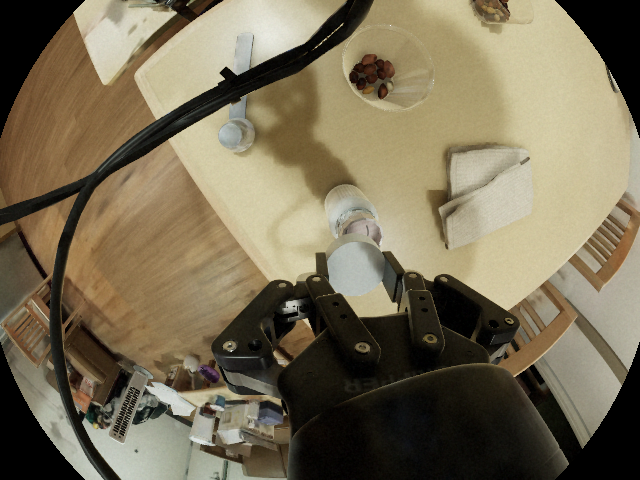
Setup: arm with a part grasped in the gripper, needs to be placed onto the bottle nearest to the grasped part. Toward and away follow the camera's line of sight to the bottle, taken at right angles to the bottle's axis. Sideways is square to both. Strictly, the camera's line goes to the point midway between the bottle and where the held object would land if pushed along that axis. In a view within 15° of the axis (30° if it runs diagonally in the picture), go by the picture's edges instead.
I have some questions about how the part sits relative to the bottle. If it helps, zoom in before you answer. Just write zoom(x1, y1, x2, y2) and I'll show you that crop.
zoom(270, 170, 420, 320)
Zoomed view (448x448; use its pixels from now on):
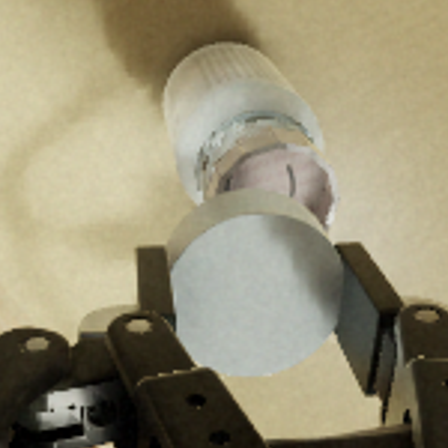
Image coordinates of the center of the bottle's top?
[277, 204]
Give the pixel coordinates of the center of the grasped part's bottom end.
[246, 270]
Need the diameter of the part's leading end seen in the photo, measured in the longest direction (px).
172 px
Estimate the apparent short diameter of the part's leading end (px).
153 px
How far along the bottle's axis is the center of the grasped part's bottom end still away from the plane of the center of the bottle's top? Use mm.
26 mm
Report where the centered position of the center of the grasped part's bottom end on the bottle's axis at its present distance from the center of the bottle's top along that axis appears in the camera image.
[299, 249]
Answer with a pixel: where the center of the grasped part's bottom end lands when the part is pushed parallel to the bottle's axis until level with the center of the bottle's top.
[230, 222]
